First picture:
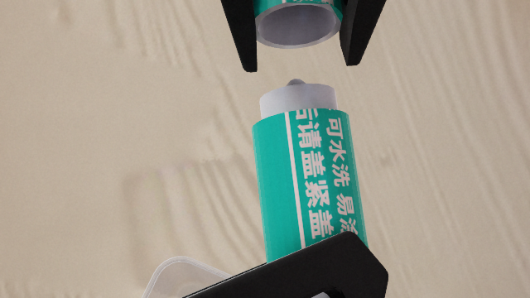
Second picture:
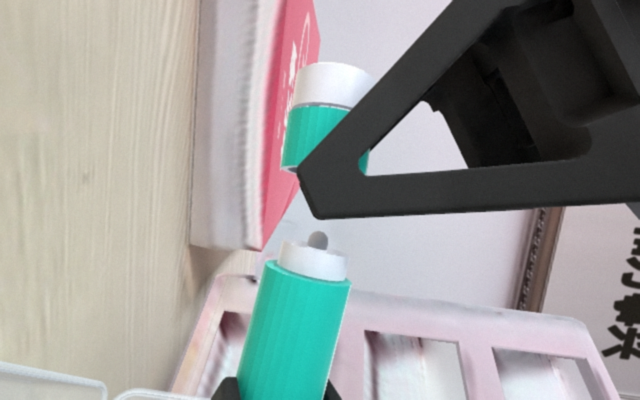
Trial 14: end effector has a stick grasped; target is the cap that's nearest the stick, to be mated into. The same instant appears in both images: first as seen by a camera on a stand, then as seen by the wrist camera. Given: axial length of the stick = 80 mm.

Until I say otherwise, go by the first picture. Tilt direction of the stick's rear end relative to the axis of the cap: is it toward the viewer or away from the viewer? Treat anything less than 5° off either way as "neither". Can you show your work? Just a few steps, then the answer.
If it were straight, the stick would be seen about 64° from end-on
It's seen about 71° from end-on
Its rear end leans 71 - 64 = 7° away from the viewer, so its leading end points toward the viewer
Answer: Away
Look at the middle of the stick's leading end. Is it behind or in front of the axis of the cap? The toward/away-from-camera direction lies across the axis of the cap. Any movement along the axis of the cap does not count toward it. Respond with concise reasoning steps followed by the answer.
The first picture: leading end at (295, 79), cap at (297, 25)
The second picture: leading end at (320, 231), cap at (323, 174)
Let g be the gap along the axis, d the offset away from the first picture's camera, and s the offset to the right in the first picture
s ≈ -2.1 mm
In the first picture it looks 13.6 mm out along the axis: 0.87 g + 0.5 d = 13.6
In the second picture it looks 1.5 mm across the axis (right is positive): -1.0 d + 0.08 s = 1.5
Solving: g = 16.6 mm, d = -1.7 mm
Answer: In front
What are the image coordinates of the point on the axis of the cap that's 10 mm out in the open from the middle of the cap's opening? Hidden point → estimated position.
(300, 58)
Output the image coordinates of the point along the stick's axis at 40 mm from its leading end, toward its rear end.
(315, 232)
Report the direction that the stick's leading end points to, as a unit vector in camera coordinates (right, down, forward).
[-0.11, -0.96, 0.24]
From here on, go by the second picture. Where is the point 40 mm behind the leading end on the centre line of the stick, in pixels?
(285, 368)
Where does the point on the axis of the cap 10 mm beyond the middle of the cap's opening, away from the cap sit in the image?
(318, 207)
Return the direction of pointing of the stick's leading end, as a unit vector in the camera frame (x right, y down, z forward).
[0.25, -0.97, 0.03]
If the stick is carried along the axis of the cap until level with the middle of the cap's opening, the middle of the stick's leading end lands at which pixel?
(328, 173)
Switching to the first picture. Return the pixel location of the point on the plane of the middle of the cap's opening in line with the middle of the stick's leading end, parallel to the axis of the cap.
(289, 23)
